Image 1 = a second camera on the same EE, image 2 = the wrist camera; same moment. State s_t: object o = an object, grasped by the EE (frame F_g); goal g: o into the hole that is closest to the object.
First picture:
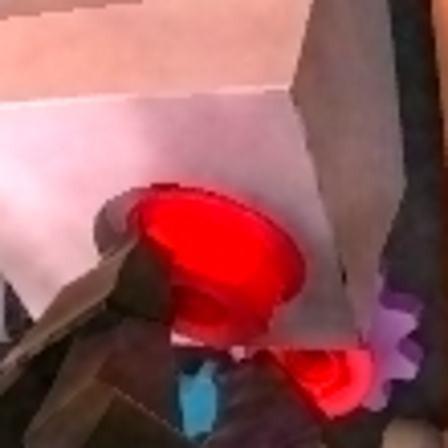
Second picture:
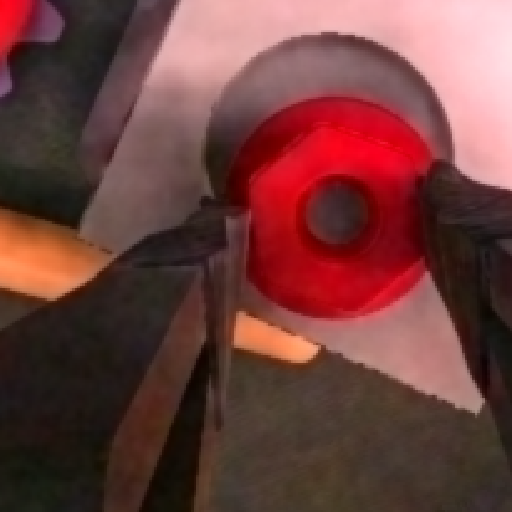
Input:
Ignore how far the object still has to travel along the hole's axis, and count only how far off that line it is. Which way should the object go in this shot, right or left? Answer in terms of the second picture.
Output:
It should go left.
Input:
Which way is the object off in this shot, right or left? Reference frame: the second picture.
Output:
It's off to the right.
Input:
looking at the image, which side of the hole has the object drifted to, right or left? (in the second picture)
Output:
right
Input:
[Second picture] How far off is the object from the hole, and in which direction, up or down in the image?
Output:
7.1 mm down
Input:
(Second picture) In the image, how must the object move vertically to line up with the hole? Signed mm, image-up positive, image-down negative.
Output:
+7.1 mm
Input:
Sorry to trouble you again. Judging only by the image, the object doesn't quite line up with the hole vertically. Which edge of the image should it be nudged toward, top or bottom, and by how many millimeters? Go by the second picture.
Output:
Top, 7.1 mm
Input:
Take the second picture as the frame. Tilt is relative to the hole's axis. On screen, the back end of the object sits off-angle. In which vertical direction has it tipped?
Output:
Up
